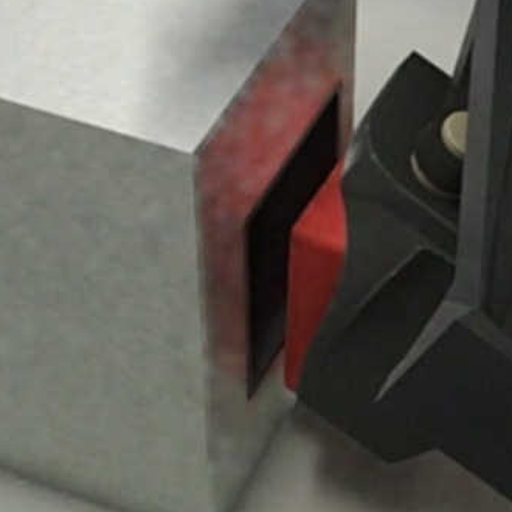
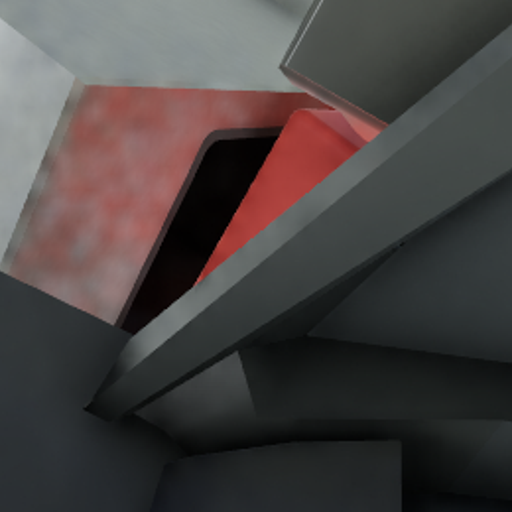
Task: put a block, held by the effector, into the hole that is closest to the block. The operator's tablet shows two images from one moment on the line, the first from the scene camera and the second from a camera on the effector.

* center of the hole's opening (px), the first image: x=294, y=239
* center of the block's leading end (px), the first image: x=327, y=248
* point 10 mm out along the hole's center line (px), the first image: x=349, y=256
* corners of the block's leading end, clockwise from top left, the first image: x=373, y=107, x=360, y=265, x=279, y=391, x=287, y=228
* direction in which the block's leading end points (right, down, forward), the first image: [-0.91, -0.29, 0.30]
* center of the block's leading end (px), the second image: x=293, y=198
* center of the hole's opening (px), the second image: x=236, y=231
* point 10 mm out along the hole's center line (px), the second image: x=282, y=267
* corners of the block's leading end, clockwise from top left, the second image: x=292, y=103, x=389, y=109, x=294, y=264, x=178, y=305
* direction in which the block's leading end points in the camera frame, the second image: [-0.78, -0.59, 0.21]
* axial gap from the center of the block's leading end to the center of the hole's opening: 3 mm
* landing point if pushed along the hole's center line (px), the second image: x=281, y=188
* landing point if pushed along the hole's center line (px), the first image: x=312, y=244

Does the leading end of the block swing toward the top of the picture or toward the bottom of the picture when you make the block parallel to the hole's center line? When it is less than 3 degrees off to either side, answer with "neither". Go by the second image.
neither

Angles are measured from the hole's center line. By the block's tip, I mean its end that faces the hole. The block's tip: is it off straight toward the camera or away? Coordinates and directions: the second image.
Toward, by 2°.

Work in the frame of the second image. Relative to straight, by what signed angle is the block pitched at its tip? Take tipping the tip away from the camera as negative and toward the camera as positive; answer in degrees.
+2°

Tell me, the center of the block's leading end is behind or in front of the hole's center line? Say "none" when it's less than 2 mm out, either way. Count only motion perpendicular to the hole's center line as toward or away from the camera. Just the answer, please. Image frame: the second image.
behind

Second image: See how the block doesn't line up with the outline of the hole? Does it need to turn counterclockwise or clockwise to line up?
counterclockwise

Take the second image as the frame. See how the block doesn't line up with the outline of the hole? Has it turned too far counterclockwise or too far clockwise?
clockwise
